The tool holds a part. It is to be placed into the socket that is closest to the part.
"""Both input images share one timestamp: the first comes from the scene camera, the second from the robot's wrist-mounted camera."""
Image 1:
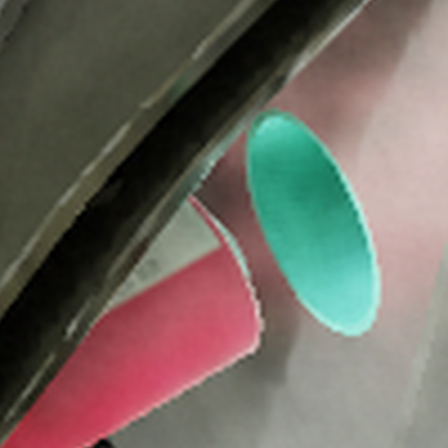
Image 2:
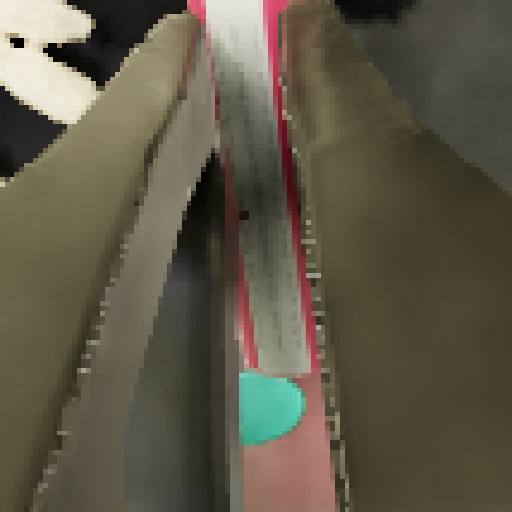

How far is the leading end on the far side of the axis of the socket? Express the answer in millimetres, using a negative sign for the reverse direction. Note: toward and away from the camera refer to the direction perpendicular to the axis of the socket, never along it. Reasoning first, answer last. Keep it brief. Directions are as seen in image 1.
Image 1: leading end at (227, 247), socket at (310, 222)
Image 2: leading end at (293, 365), socket at (250, 407)
Let g be the gap along the axis, d the offset away from image 1's camera, and s the offset downward in image 1
s ≈ -0.4 mm
In image 1 it looks 4.3 mm out along the axis: 0.91 g + 0.41 d = 4.3
In image 2 it looks 5.3 mm across the axis (right is positive): 0.79 d - 0.62 s = 5.3
Solving: g = 1.8 mm, d = 6.4 mm
Answer: +6.4
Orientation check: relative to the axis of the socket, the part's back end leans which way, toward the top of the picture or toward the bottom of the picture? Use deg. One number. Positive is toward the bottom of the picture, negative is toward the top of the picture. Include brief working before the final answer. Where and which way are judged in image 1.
Leading end at (227, 247)
10 mm back along its center line: (59, 345)
If it were straight, that would be at (53, 319)
The difference has a component of 26.1 px toward the bottom of the picture
At about 19.94 px/mm, that's 26.1 / 19.94 = 1.3 mm
Its back end leans asin(1.3 / 10) = 7° that way, so its leading end points toward the top of the picture
Answer: +7
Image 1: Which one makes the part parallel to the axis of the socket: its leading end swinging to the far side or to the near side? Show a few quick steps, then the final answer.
If it were straight, the part would be seen about 67° from end-on
It's seen about 74° from end-on
Its back end leans 74 - 67 = 7° to the far side, so its leading end points to the near side
Answer: far side
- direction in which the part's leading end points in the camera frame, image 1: [0.87, -0.49, 0.09]
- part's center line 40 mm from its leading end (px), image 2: (243, 7)
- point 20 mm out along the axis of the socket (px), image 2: (224, 258)
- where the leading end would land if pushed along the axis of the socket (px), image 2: (295, 377)
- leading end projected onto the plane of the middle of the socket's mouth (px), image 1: (258, 234)
